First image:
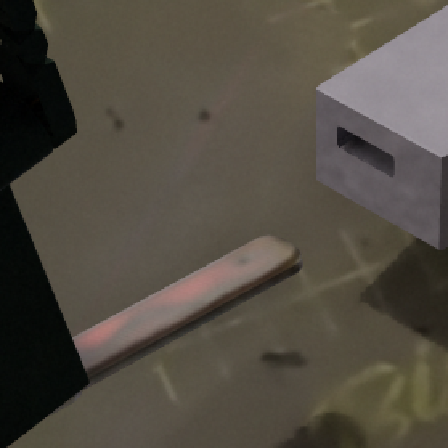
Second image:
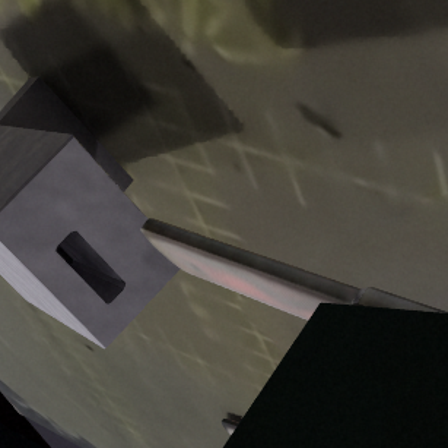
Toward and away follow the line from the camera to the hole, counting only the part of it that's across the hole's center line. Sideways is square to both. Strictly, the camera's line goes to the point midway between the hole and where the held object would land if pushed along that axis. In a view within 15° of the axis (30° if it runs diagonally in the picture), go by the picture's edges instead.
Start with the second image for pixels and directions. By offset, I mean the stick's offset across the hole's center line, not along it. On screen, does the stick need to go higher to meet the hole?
No

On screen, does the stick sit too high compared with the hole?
Yes

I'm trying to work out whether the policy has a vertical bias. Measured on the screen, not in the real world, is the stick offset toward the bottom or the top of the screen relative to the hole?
Top

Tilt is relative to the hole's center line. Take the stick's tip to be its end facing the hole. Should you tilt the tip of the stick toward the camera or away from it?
away

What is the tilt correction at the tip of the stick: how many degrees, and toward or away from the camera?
9.4° away from the camera

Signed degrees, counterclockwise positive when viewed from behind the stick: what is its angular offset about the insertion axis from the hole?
+5.5
